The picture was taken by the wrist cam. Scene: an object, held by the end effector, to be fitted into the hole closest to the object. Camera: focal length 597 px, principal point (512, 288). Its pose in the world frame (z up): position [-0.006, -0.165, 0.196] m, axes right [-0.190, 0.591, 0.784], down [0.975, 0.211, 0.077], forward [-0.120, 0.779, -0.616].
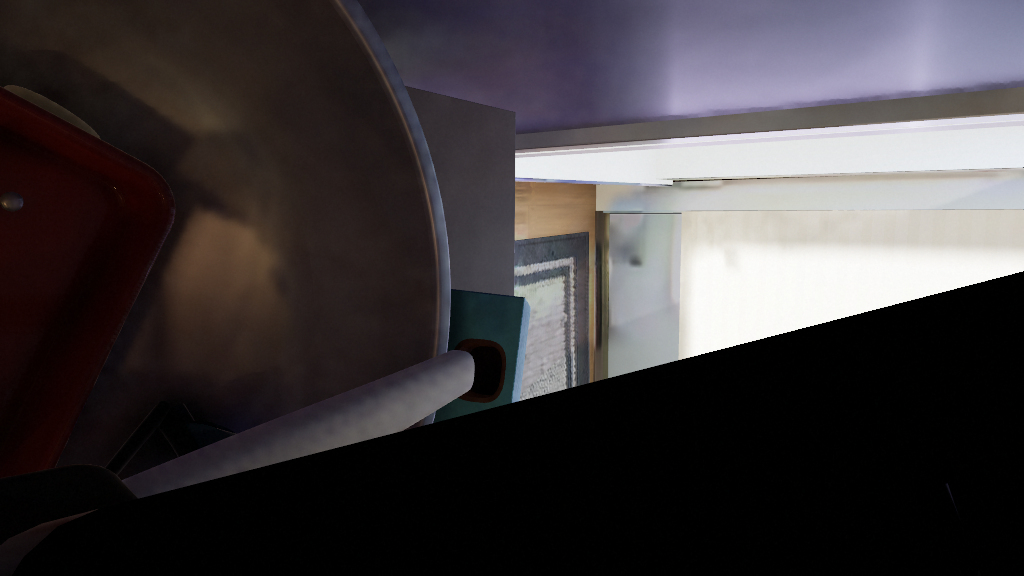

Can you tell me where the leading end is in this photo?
(460, 370)
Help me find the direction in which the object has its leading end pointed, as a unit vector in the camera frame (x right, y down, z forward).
[0.33, -0.06, 0.94]
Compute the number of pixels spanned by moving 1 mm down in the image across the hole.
3.2
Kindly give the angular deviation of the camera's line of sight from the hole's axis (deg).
9
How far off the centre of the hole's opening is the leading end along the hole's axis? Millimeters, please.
Can't tell exactly from nearly end-on: about 14 to 34 mm. A look from the side would settle it.
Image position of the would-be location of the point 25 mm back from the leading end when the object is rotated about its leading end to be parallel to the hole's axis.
(440, 369)
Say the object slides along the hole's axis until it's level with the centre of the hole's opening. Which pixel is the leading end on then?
(477, 370)
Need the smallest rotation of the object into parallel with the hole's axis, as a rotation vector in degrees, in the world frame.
[-12, -7, -12]
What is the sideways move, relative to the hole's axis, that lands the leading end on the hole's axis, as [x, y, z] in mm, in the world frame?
[-0.1, 0.0, 0.0]
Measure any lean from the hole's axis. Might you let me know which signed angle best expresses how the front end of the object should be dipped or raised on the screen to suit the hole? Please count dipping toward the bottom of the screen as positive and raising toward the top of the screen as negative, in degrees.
+11°
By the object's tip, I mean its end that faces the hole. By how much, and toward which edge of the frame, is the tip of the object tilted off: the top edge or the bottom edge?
11° toward the top edge
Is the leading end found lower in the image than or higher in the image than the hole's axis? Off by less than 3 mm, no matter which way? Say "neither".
neither
